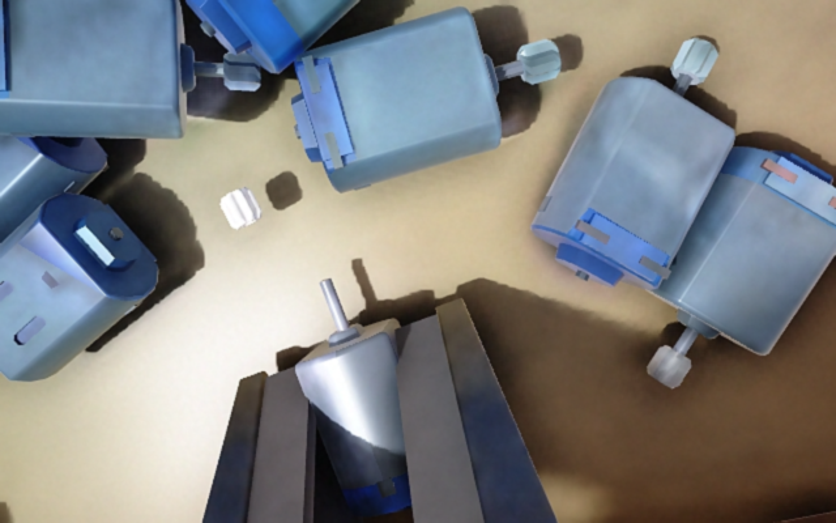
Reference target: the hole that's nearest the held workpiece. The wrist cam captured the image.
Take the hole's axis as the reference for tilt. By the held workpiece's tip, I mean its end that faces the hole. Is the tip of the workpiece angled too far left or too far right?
Too far right
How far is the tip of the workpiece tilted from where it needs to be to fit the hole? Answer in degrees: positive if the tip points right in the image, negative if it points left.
+6.2°
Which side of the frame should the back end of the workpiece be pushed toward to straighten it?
Right
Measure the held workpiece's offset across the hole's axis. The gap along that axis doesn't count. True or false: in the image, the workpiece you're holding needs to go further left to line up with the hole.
True
